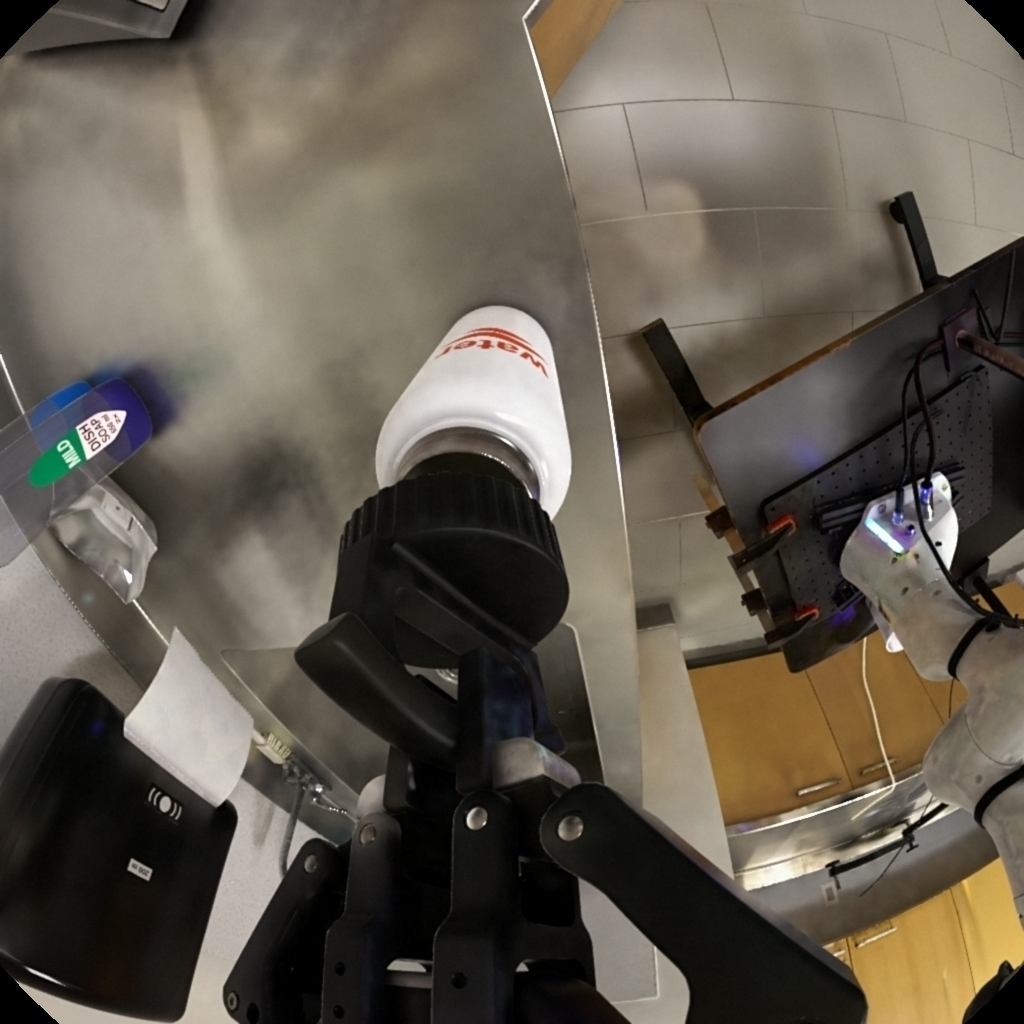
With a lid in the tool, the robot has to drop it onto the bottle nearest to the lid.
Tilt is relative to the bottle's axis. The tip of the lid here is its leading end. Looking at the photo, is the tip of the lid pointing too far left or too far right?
It's pointing too far left.
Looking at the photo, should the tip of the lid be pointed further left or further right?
It should be pointed further right.
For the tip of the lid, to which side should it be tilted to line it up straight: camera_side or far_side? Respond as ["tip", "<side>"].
["tip", "far_side"]
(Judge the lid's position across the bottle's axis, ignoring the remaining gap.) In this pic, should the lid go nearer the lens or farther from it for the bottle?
Farther
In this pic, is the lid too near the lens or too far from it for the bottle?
Too near
